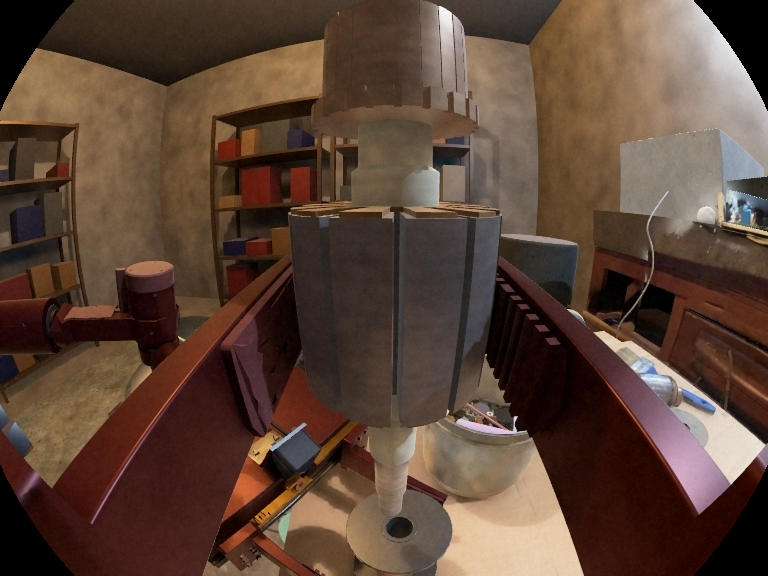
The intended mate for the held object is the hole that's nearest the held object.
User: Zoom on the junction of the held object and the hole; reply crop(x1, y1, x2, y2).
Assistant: crop(360, 466, 470, 576)
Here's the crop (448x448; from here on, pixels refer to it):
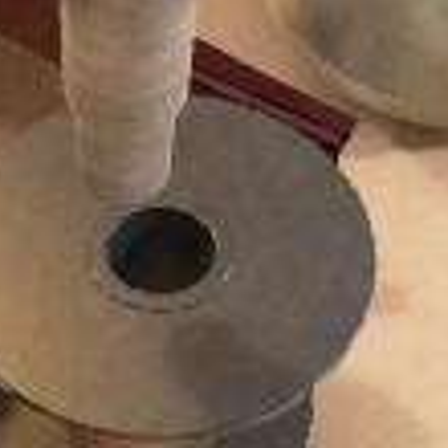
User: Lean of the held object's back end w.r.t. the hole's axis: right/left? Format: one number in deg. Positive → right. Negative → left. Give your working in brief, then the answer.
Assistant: Leading end at (123, 170)
30 mm back along its center line: (127, 26)
If it were straight, that would be at (129, 9)
The difference has a component of 0.7 px left
At about 11.05 px/mm, that's 0.7 / 11.05 = 0.1 mm
Its back end leans asin(0.1 / 30) = 0° that way
So: 0
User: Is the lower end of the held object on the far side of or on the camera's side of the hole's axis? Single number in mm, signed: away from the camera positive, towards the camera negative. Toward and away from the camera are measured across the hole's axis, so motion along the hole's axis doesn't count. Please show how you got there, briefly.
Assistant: Leading end at (123, 170), hole at (160, 250)
Gap along the axis ≈ 29.5 mm
Pushed straight in, it lands at (119, 280)
Its miss has a component of 32.3 px towards the camera
Scale that way ≈ 6.36 px/mm
Offset = 32.3 / 6.36 = 5.1 mm
So: -5.1
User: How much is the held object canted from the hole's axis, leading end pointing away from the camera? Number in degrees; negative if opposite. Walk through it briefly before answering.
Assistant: If it were straight, the held object would be seen about 31° from end-on
It's seen about 27° from end-on
Its back end leans 31 - 27 = 4° towards the camera, so its leading end points away from the camera
So: 4
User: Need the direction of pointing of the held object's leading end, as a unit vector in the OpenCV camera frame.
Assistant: [0.00, 0.94, 0.33]
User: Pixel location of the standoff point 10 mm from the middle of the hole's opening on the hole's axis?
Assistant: (164, 215)
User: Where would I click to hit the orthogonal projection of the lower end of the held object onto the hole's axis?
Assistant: (171, 136)
